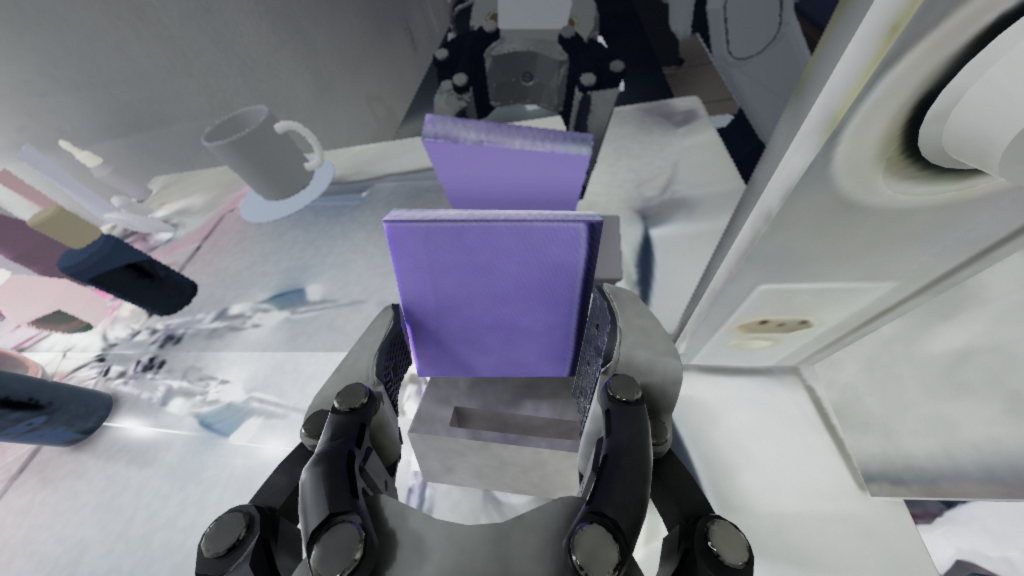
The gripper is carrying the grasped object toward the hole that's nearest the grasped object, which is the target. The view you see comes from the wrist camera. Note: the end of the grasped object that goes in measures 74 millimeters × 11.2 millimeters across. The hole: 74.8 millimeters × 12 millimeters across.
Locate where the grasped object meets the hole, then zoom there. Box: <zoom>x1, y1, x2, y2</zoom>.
<zoom>310, 140, 630, 460</zoom>
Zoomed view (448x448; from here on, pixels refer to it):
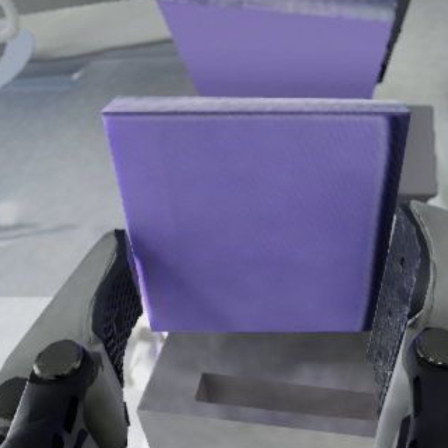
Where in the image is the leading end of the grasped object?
(263, 321)
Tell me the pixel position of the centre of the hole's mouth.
(296, 397)
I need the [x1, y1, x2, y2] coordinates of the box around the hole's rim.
[197, 373, 398, 422]
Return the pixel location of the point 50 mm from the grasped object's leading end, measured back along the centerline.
(260, 201)
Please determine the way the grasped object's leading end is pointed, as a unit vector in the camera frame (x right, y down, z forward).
[-0.01, 0.81, 0.58]
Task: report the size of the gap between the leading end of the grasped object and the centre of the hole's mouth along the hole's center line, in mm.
34.1 mm
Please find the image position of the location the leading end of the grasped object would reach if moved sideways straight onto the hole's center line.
(297, 339)
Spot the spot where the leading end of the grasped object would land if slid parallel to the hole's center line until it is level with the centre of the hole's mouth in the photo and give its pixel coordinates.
(265, 380)
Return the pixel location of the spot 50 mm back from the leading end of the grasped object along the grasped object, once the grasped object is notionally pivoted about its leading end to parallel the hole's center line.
(258, 201)
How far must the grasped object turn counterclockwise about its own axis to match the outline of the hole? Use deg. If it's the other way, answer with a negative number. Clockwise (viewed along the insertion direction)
-7
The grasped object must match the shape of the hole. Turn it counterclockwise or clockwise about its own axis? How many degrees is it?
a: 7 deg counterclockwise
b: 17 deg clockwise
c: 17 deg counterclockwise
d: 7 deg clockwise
d
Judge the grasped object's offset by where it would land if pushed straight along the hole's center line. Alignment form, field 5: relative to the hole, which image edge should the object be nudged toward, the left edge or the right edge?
Right edge
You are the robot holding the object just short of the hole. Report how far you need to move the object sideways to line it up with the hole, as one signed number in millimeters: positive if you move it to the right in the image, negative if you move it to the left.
+11.4 mm
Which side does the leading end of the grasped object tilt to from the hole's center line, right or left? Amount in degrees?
left, 1 deg
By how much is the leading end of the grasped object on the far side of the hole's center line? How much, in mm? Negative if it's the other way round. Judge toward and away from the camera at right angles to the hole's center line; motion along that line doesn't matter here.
+7.3
